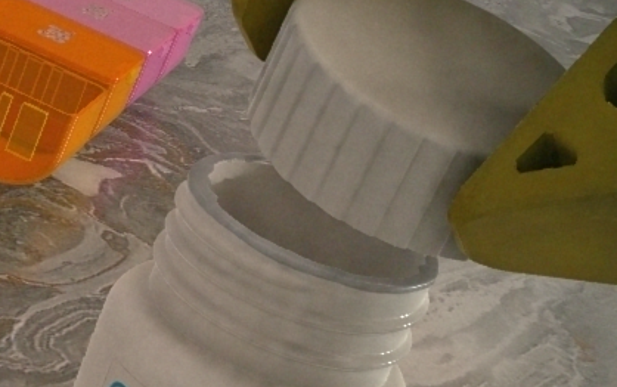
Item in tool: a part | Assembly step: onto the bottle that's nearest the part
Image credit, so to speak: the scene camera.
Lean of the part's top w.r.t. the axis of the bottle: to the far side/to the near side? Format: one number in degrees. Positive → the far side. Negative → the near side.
-11
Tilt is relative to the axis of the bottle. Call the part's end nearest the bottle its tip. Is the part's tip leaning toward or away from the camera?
It's leaning away from the camera.
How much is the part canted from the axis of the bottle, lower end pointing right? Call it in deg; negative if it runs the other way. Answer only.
-2
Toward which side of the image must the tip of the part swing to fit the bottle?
Right
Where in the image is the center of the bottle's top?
x=316, y=216
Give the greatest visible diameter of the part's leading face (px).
321 px
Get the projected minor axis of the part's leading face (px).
154 px
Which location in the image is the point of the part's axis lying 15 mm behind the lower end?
x=444, y=63
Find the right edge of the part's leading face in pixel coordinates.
x=543, y=226
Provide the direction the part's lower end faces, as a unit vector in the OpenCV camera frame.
[-0.30, 0.74, 0.60]
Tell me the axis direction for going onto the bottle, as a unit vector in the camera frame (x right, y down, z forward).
[-0.32, 0.84, 0.43]
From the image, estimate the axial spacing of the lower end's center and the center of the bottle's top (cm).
1.1 cm
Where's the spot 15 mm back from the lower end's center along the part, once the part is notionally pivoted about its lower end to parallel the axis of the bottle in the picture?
x=443, y=54
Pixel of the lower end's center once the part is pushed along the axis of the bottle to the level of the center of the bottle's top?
x=363, y=232
